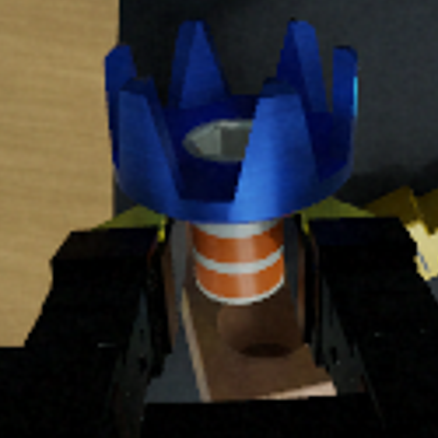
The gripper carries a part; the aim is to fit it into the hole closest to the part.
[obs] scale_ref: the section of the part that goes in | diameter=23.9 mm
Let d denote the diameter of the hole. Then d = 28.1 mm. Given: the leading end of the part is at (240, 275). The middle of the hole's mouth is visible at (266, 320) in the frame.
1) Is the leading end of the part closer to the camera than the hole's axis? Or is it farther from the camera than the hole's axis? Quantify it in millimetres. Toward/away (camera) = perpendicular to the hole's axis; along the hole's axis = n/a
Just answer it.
farther, 1.5 mm
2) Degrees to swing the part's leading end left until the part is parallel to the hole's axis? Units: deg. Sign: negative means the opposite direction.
0
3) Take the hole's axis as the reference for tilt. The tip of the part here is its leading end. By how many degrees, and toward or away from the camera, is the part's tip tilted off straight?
6 degrees, toward the camera.
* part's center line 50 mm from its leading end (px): (230, 104)
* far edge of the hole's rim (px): (264, 286)
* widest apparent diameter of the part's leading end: 88 px
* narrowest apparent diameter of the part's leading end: 54 px
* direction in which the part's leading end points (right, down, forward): [0.02, 0.89, 0.46]
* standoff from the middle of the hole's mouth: 17.1 mm
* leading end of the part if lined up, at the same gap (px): (265, 278)
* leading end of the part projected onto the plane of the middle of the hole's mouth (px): (242, 317)
